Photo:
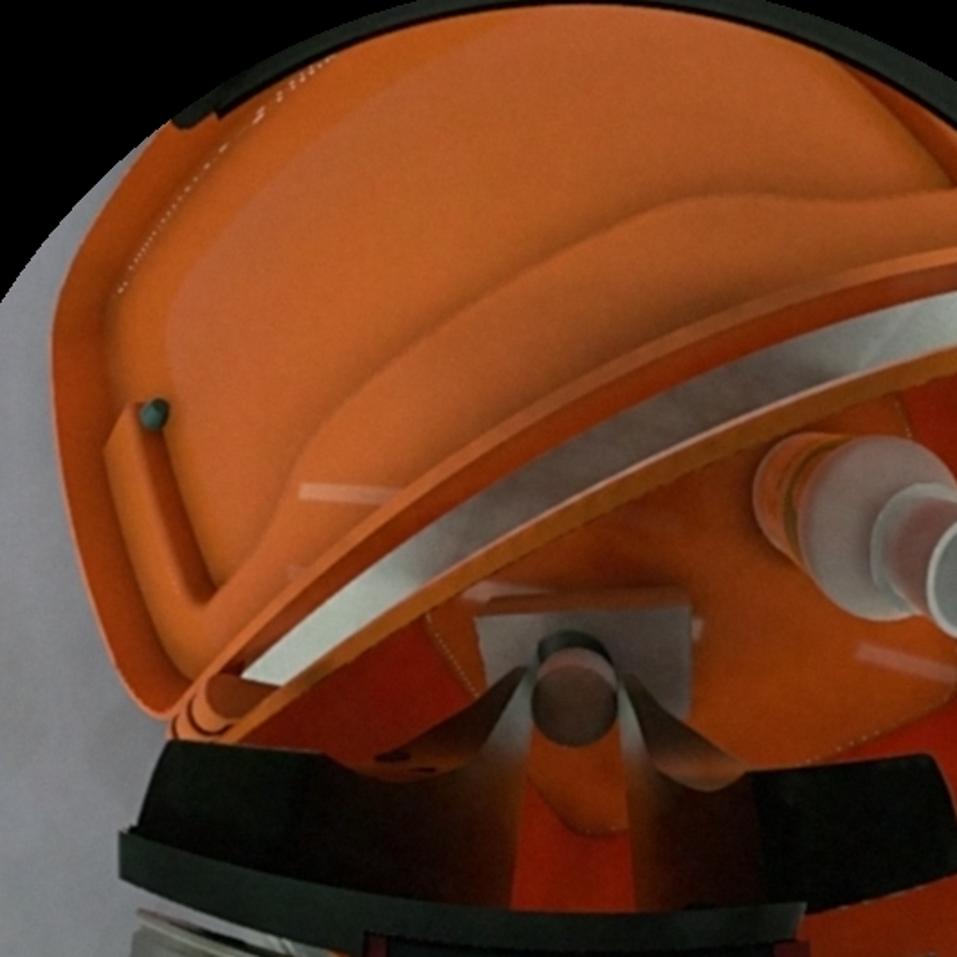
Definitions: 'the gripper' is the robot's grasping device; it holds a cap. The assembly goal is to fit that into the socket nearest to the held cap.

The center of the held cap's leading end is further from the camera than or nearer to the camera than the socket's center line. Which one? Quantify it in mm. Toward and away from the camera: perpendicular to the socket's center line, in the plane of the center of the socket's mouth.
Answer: further, 4.1 mm
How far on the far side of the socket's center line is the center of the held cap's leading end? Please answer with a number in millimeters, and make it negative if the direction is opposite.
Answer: +4.1
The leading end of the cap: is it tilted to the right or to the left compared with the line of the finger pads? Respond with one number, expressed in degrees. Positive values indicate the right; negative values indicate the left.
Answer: 0
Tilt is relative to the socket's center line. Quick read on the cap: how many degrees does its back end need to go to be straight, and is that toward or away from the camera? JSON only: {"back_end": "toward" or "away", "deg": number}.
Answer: {"back_end": "away", "deg": 13}
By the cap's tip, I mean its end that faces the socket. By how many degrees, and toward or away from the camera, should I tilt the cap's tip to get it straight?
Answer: 13 degrees, toward the camera.
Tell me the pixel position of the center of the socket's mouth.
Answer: [571, 668]
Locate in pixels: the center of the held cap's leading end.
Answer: [576, 688]
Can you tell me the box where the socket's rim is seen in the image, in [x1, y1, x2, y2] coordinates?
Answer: [530, 629, 612, 704]
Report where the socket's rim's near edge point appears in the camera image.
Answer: [582, 631]
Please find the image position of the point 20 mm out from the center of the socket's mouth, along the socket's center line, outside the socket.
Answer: [561, 697]
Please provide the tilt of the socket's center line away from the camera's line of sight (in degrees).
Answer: 29 degrees
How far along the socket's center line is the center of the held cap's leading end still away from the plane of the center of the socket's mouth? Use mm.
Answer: 5.1 mm
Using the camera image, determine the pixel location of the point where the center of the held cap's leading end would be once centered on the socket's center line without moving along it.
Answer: [568, 675]
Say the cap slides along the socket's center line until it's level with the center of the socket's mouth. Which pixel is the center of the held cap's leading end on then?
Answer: [578, 681]
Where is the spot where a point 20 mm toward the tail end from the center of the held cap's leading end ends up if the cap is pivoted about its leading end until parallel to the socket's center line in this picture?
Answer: [567, 720]
